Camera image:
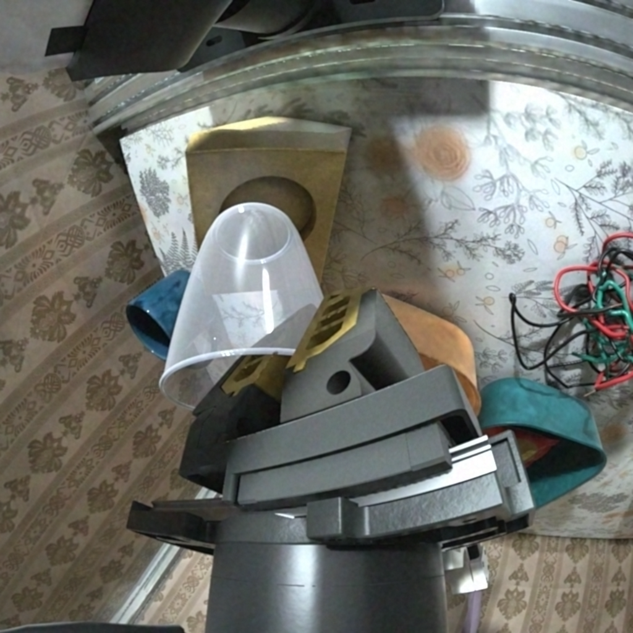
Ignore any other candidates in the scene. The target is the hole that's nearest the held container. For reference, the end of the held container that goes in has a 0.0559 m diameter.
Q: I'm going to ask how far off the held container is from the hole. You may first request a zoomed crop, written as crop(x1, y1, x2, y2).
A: crop(150, 140, 410, 400)
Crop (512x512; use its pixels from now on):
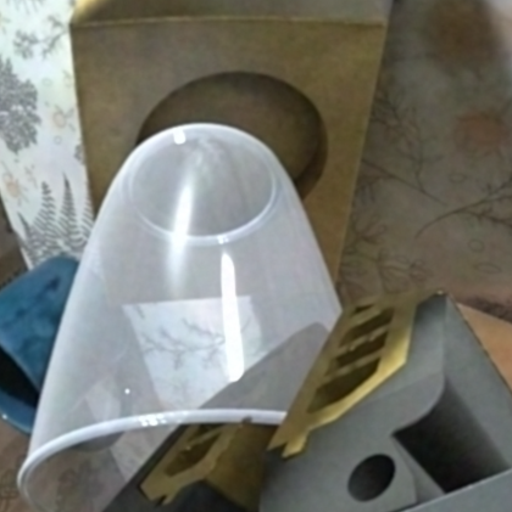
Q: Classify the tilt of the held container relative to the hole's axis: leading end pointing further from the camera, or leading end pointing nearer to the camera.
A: Nearer
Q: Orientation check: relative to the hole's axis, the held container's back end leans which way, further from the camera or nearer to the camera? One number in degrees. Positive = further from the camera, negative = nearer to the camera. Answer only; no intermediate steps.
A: 6
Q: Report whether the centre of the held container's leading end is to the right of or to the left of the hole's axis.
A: Left
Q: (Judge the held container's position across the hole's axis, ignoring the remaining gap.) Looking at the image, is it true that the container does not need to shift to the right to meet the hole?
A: No
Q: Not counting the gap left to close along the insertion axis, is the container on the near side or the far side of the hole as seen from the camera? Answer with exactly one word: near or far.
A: far
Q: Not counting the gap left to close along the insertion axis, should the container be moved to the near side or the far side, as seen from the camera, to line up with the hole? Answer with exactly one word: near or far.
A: near
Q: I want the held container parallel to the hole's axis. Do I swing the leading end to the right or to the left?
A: Left
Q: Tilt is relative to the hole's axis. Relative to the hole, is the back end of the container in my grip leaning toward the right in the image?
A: No
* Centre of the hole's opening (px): (232,158)
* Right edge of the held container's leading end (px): (284,180)
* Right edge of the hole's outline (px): (328,146)
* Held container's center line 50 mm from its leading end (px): (202,324)
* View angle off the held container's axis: 43°
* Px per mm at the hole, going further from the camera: 2.7
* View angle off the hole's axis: 35°
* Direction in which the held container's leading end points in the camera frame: [-0.13, -0.85, 0.52]
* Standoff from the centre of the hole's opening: 4 mm
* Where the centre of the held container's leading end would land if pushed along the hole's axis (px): (200,178)
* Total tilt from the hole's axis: 7°
